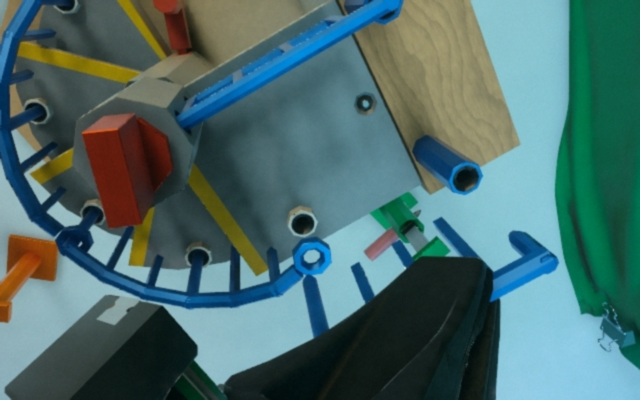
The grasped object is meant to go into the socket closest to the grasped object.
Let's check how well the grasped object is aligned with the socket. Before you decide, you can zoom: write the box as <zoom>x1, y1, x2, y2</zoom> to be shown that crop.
<zoom>250, 220, 360, 330</zoom>
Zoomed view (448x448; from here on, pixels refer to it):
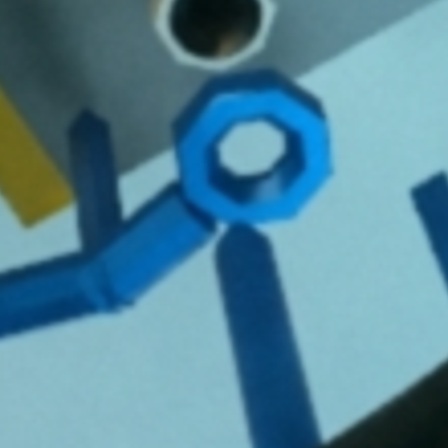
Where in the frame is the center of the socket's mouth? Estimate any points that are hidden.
(255, 158)
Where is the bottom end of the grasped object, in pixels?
(238, 232)
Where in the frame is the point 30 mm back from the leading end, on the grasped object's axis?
(280, 415)
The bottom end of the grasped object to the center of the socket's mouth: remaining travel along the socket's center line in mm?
7.1 mm
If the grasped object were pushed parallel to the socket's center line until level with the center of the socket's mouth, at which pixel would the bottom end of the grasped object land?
(229, 196)
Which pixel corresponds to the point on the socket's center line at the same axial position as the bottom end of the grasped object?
(265, 193)
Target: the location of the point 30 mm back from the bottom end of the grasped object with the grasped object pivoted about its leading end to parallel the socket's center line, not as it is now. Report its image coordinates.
(284, 415)
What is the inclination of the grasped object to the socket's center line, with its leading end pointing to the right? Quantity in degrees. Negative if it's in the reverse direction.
1
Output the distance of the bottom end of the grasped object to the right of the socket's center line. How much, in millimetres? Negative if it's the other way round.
-3.7
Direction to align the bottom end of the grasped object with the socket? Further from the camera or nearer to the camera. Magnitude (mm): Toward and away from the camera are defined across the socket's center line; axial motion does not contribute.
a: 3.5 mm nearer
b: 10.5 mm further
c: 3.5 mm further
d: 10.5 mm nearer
a
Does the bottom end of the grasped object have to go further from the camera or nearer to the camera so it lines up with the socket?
nearer
